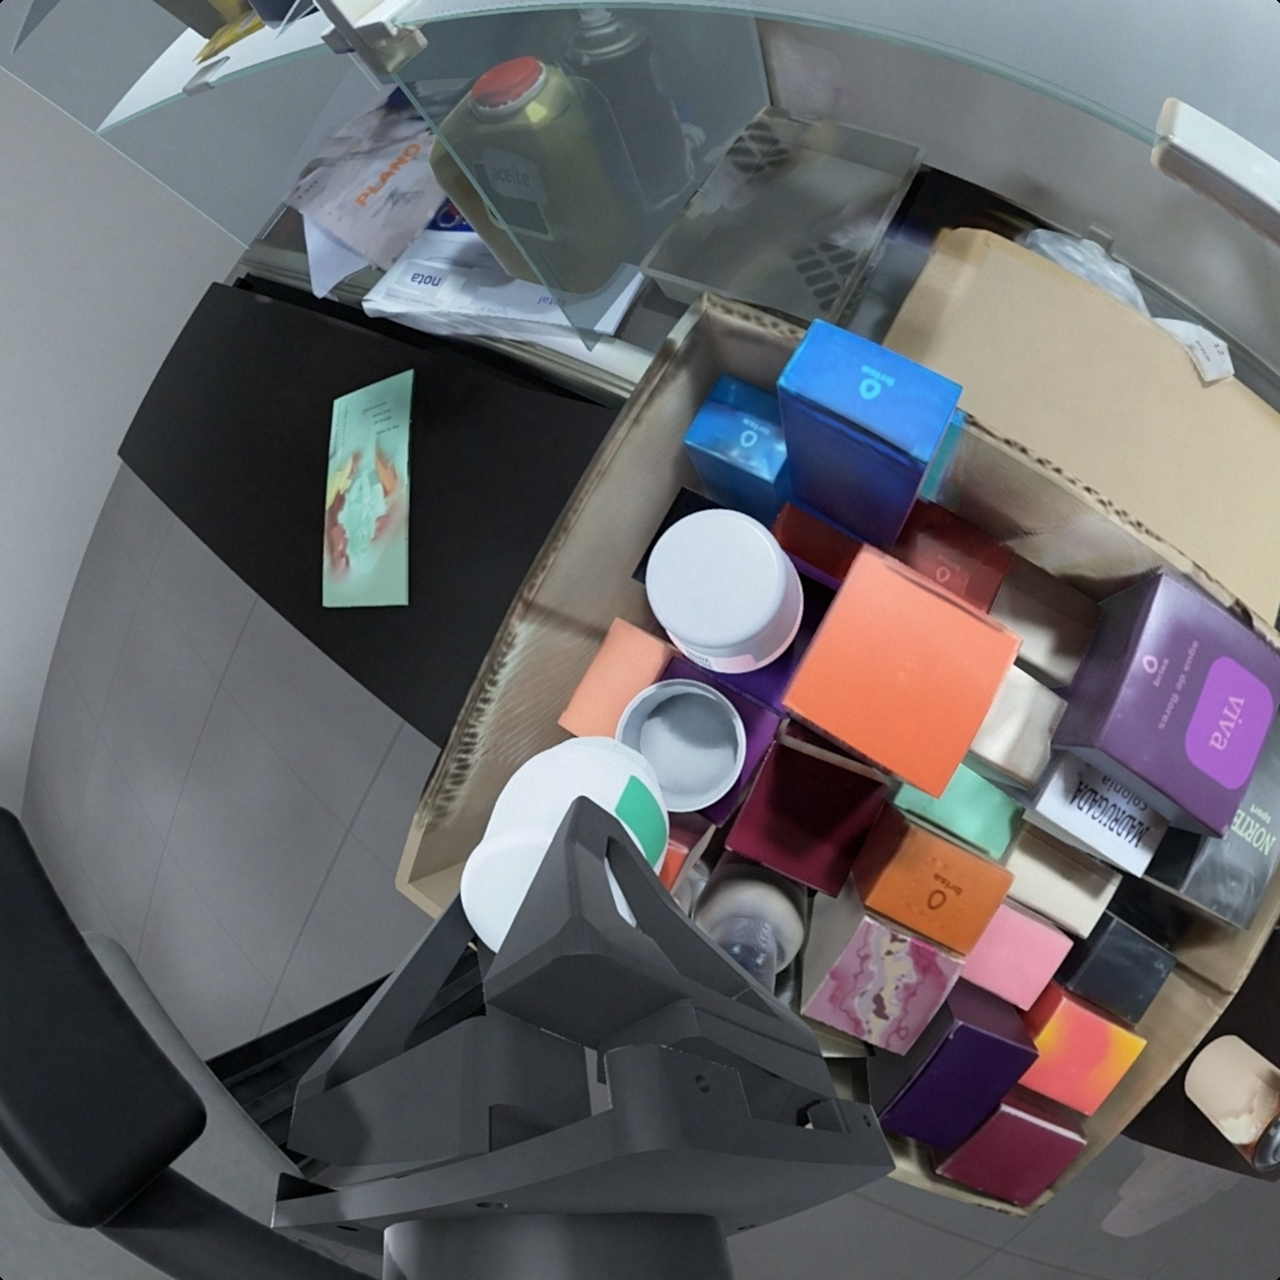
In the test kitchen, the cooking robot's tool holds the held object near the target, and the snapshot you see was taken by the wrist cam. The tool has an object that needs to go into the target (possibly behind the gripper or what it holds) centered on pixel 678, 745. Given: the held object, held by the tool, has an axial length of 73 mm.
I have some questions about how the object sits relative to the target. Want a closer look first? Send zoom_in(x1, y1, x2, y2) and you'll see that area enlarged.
zoom_in(420, 560, 810, 950)
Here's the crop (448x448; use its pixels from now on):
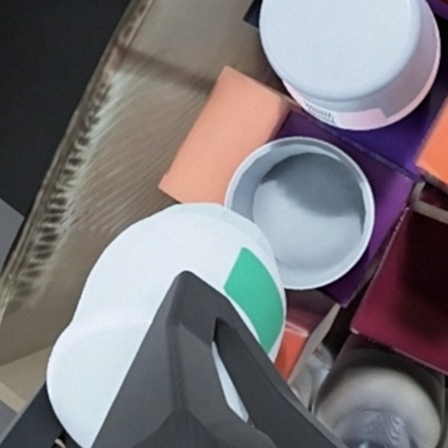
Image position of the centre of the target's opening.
(297, 213)
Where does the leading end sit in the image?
(203, 270)
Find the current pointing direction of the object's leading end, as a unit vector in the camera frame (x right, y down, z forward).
[0.13, -0.18, 0.97]
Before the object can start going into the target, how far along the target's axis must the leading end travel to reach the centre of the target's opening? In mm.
Hard to tell from nearly end-on: probably 29 to 55 mm. A side view would help.
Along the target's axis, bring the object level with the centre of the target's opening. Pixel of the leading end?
(237, 258)
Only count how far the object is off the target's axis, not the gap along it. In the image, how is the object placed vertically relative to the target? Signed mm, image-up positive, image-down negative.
-16 mm
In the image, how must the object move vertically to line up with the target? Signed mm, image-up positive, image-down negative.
+16 mm
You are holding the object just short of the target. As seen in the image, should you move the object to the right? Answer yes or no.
Yes
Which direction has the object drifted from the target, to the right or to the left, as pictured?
It has drifted to the left.
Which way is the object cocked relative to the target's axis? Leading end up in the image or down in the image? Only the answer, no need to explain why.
Up
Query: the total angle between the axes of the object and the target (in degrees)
19°
